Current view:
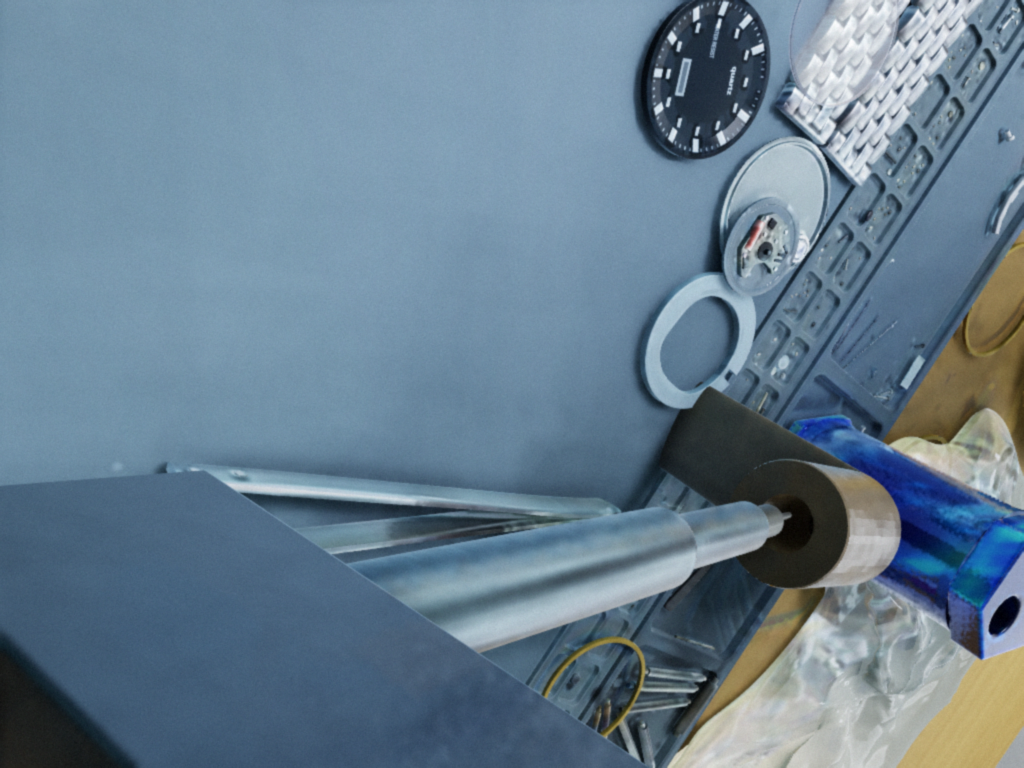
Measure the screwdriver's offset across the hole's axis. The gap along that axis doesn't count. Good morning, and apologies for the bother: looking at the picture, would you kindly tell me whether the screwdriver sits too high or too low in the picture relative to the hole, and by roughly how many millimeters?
Too high, by 1.5 mm
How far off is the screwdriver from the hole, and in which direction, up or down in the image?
1.5 mm up
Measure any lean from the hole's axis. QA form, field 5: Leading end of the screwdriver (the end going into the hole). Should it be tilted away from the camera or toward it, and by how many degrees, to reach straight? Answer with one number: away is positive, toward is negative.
-2°
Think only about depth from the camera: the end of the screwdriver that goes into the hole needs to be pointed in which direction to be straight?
Toward the camera
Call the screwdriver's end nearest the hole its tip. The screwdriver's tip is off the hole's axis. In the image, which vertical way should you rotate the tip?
Down
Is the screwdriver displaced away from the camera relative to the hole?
No
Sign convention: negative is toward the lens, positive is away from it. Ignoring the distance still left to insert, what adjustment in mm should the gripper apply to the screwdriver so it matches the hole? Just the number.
3.7
